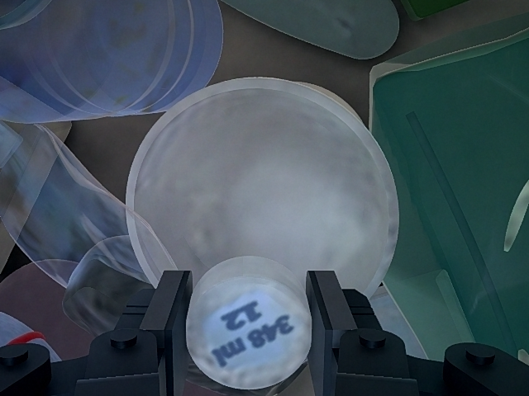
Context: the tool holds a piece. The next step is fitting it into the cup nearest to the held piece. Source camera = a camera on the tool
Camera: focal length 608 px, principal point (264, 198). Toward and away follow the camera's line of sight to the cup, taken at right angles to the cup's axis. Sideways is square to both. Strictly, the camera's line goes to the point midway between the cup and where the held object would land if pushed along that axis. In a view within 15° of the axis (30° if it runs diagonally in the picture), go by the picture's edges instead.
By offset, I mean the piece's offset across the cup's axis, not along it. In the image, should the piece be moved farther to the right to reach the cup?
No
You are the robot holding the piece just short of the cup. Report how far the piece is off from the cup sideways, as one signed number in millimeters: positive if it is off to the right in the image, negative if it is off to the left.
+9 mm
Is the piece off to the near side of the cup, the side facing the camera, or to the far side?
far
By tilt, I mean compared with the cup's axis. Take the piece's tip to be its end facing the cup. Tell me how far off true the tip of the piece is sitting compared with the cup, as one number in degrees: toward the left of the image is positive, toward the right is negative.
11°
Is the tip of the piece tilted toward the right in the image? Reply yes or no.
no
